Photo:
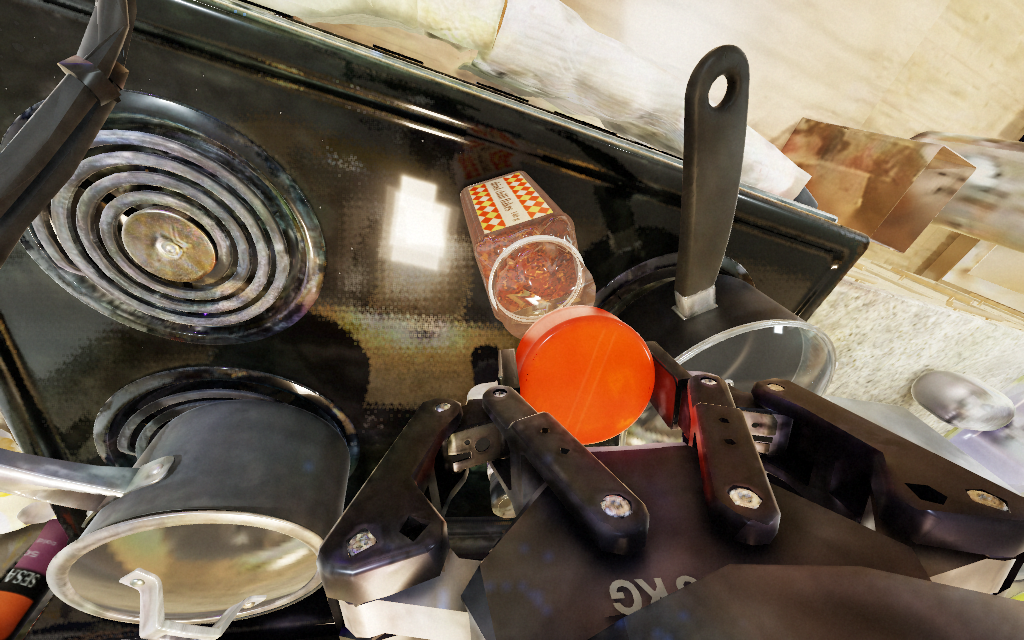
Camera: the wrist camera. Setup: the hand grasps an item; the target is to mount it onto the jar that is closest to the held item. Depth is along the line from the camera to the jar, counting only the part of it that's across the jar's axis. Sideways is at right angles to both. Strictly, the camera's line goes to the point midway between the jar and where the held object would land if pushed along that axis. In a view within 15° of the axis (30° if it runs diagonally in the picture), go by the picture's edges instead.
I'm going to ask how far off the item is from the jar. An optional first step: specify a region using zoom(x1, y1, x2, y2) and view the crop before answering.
zoom(450, 190, 680, 420)
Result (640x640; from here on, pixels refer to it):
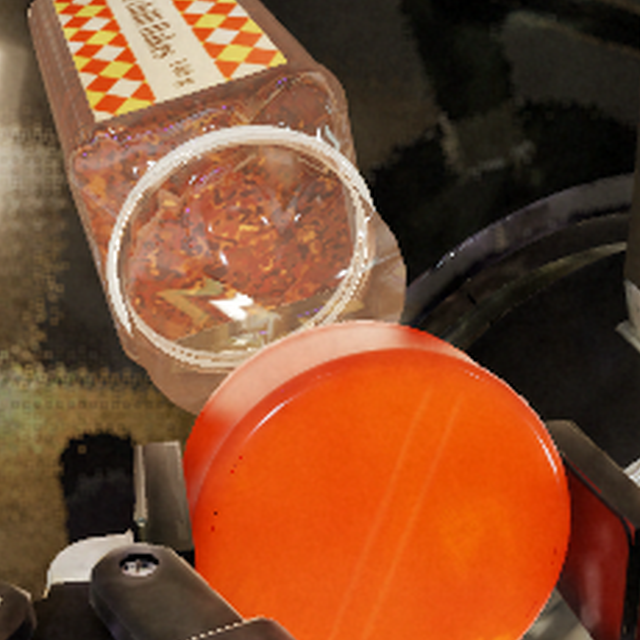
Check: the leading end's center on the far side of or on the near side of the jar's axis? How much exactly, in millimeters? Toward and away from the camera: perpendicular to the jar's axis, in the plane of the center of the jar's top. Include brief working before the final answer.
Leading end at (349, 488), jar at (272, 313)
Gap along the axis ≈ 32.4 mm
Pushed straight on, it lands at (293, 375)
Its miss has a component of 64.6 px to the far side
Scale that way ≈ 4.32 px/mm
Offset = 64.6 / 4.32 = 15.0 mm
So: 15.0 mm to the far side
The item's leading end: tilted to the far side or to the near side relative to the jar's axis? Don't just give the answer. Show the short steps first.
Leading end at (349, 488)
20 mm back along its center line: (383, 536)
If it were straight, that would be at (394, 576)
The difference has a component of 33.1 px to the near side
At about 4.56 px/mm, that's 33.1 / 4.56 = 7.3 mm
Its rear end leans asin(7.3 / 20) = 21° that way, so its leading end points to the far side
So: Far side
